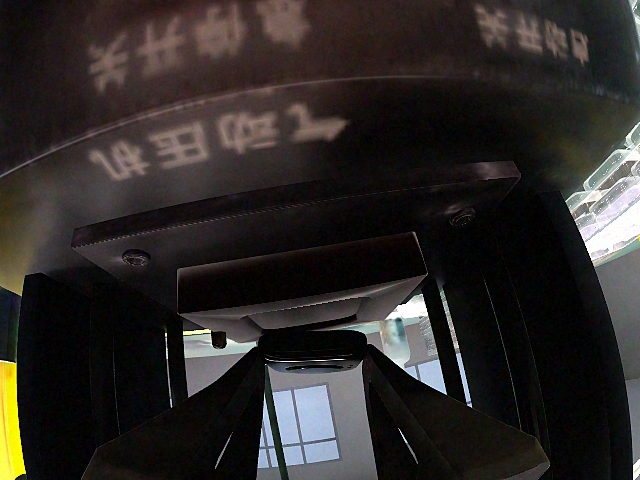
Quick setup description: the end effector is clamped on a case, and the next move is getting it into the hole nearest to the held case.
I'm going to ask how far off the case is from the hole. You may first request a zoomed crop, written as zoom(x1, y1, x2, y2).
zoom(220, 200, 460, 440)
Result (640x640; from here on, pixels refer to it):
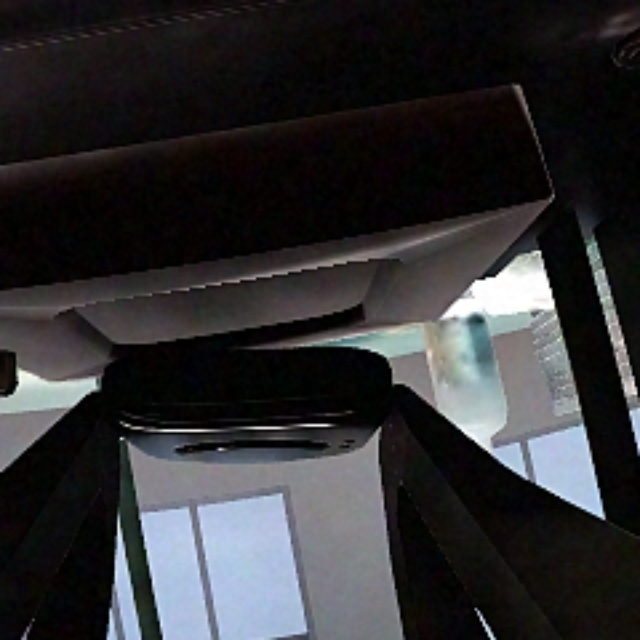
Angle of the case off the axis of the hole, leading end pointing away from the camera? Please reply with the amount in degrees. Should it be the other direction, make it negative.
+5
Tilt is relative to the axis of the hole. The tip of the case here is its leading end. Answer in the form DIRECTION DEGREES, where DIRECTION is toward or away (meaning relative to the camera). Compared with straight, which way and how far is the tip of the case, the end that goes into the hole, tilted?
away 5
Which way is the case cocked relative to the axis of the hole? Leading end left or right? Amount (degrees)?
8° right
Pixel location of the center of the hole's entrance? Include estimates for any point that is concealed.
x=235, y=321
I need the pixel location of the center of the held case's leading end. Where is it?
x=249, y=381
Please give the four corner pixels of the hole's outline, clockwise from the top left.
x=37, y=310, x=413, y=250, x=369, y=324, x=115, y=366
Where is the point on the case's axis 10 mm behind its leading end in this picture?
x=251, y=447
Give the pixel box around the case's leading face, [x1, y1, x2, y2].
[91, 338, 397, 408]
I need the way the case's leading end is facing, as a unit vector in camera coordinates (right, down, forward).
[-0.04, -0.86, 0.51]
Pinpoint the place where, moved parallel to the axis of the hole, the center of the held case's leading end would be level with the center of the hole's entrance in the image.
x=239, y=319
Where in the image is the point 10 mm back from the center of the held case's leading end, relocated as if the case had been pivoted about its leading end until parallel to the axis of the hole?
x=260, y=446
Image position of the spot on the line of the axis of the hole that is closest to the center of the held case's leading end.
x=245, y=383
